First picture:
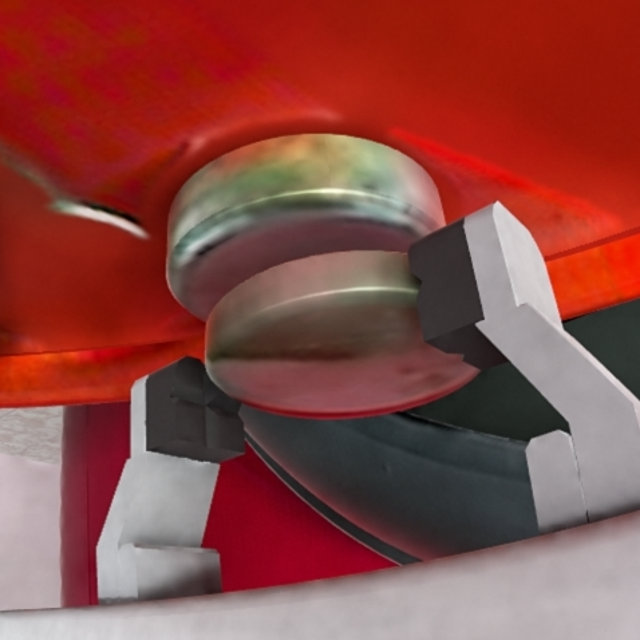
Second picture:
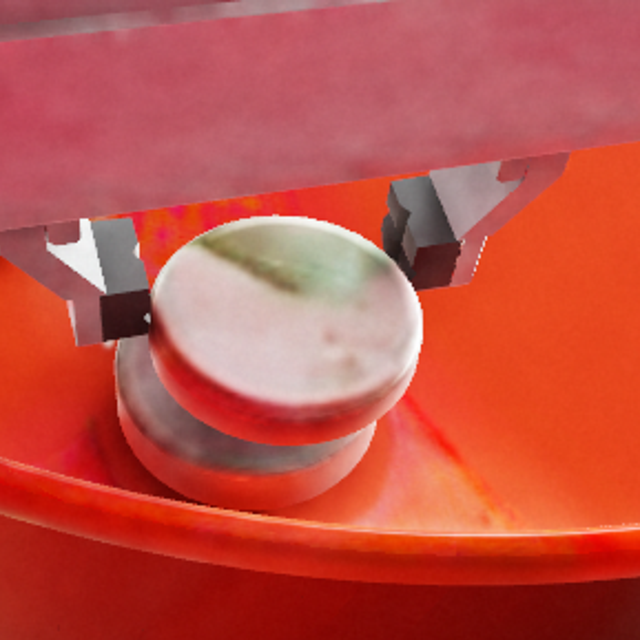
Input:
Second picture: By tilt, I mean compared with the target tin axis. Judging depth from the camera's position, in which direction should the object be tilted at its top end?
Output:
Toward the camera's position
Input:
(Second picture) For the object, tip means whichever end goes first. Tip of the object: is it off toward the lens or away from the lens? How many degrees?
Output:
Toward the lens, 3°
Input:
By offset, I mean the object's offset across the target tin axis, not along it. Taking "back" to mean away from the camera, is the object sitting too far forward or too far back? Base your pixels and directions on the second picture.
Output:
too far forward
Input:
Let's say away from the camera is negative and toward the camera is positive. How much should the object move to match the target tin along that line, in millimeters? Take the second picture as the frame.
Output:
-1.6 mm
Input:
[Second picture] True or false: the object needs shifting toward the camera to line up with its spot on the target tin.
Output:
False
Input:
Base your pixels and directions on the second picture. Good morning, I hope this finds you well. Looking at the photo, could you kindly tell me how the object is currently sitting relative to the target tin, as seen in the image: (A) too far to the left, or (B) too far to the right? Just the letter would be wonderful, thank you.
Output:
B
